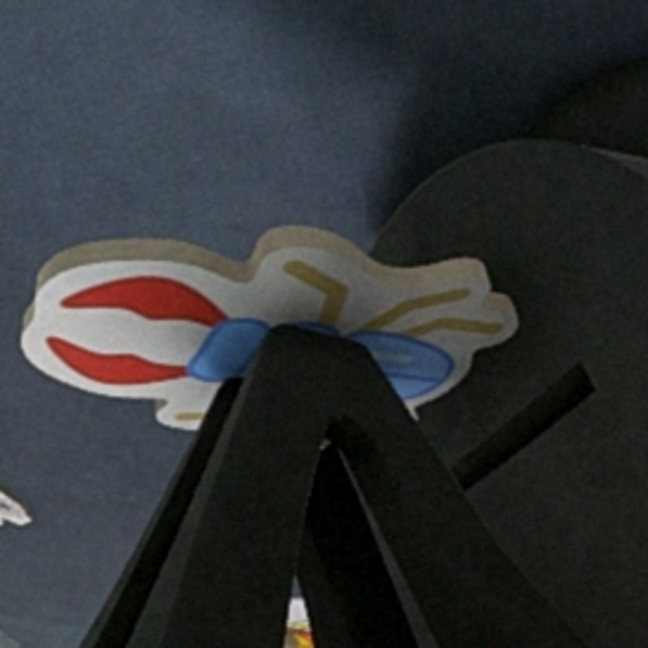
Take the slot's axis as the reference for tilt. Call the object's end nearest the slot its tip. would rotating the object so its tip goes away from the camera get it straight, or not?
yes

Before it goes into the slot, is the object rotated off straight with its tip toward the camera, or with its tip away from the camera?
It's rotated with its tip toward the camera.

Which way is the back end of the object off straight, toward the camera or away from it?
Away from the camera, by 3.5°.

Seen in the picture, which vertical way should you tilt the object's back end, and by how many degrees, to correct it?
Down, 7.9°

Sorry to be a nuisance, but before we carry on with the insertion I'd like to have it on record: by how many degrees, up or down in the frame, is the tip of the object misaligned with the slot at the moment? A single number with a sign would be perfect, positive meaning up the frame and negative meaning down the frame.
-7.9°

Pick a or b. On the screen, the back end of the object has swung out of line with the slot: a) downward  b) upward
b

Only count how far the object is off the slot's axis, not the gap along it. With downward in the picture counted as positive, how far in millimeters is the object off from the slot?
-14 mm

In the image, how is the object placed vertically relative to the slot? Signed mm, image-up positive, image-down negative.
+14 mm

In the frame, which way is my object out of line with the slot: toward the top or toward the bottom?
top
